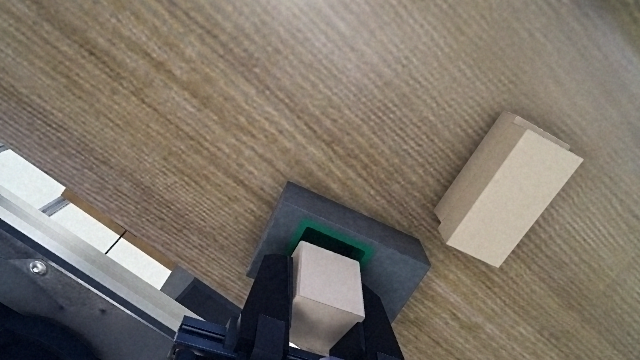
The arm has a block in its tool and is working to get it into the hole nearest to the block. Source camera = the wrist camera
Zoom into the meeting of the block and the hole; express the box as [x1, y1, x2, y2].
[250, 190, 420, 360]
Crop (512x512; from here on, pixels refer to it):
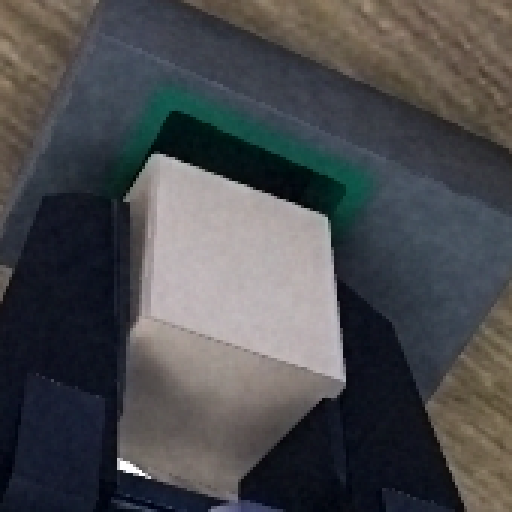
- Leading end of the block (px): x=201, y=244
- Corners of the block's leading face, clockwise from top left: x=153, y=149, x=332, y=215, x=243, y=328, x=75, y=272
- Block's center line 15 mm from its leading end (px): x=200, y=322
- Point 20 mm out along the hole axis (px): x=218, y=301
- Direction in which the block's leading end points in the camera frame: [0.01, -0.55, 0.83]
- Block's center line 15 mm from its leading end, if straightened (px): x=199, y=305
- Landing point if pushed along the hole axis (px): x=202, y=222
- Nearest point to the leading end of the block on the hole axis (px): x=218, y=244
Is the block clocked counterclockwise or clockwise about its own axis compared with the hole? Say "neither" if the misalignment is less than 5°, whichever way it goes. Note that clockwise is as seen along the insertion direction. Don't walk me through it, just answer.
neither
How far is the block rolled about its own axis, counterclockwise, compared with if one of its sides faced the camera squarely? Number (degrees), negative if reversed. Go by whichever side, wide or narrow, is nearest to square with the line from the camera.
-25.6
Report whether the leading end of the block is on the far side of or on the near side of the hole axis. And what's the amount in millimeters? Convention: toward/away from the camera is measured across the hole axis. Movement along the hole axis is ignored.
Far side, 0.1 mm
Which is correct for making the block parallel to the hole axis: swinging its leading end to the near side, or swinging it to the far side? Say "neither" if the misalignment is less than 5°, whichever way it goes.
Far side
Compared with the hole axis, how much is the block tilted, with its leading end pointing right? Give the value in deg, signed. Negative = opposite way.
-0.4
